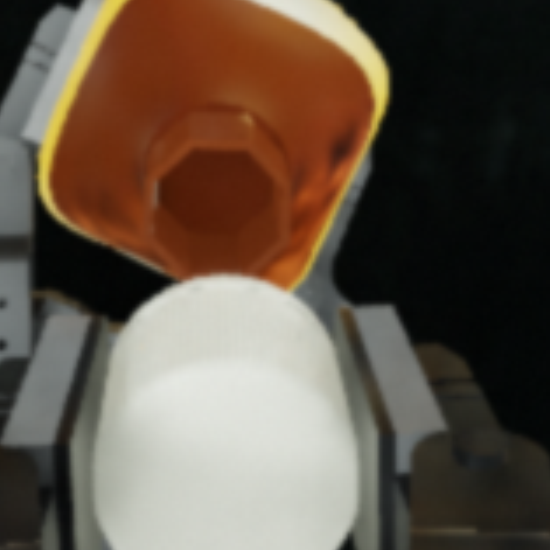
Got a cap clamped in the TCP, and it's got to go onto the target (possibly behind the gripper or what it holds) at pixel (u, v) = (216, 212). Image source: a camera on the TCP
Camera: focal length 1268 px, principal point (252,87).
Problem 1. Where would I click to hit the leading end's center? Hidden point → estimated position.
(223,384)
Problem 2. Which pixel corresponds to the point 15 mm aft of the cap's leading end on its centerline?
(225,442)
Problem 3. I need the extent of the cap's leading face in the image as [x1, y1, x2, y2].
[107, 275, 338, 490]
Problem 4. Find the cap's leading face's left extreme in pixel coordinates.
(107,390)
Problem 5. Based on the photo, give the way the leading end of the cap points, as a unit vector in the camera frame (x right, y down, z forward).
[-0.04, -0.20, 0.98]
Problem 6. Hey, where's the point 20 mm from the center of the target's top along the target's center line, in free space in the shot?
(218,251)
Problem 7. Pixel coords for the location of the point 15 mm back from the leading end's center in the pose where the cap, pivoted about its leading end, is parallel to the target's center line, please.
(225,437)
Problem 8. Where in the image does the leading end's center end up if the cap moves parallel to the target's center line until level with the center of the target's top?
(220,301)
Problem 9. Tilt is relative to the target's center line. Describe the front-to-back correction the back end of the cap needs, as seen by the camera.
Leaning toward the camera
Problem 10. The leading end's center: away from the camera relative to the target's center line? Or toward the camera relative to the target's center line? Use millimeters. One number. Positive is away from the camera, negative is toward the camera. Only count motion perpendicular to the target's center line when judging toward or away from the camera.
13.8
